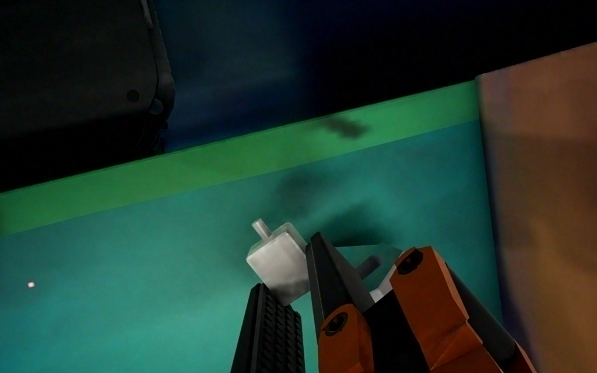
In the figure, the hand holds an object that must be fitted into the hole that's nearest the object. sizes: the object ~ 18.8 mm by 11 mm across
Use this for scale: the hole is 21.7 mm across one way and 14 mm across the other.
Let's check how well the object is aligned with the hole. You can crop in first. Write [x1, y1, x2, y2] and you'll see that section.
[200, 143, 430, 373]
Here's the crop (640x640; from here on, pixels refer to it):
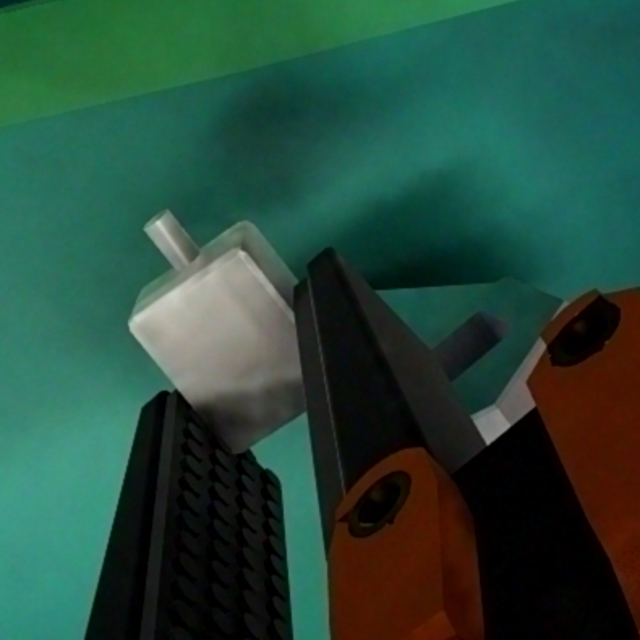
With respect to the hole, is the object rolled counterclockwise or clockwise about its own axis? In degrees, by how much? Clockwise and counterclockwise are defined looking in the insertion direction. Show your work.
Across its leading end, its midline runs from (236, 440) to (352, 365)
Matched to the hole, that would run from (238, 450) to (349, 357)
So it's rolled about 19° clockwise
Final answer: Clockwise, 19 degrees
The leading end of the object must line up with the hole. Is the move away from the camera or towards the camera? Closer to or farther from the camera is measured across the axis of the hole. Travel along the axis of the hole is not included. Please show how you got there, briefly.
Leading end at (294, 403), hole at (440, 365)
Gap along the axis ≈ 15.0 mm
Pushed straight in, it lands at (360, 488)
Its miss has a component of 46.2 px towards the camera
Scale that way ≈ 2.95 px/mm
Offset = 46.2 / 2.95 = 15.7 mm
Final answer: Away
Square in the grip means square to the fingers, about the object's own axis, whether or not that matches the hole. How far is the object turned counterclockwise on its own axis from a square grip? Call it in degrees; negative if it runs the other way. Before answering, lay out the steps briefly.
Across its leading end, its midline runs from (236, 440) to (352, 365)
Square in the fingers, that would run from (236, 443) to (352, 363)
So it's rolled about 5° clockwise
Final answer: -5
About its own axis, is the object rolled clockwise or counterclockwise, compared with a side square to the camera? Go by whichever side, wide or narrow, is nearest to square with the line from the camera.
Clockwise
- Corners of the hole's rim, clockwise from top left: (370, 400), (479, 309), (515, 328), (397, 427)
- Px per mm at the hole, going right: 6.8
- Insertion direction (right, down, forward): [0.59, 0.79, 0.16]
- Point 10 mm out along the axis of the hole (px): (401, 313)
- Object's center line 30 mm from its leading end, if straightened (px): (154, 225)
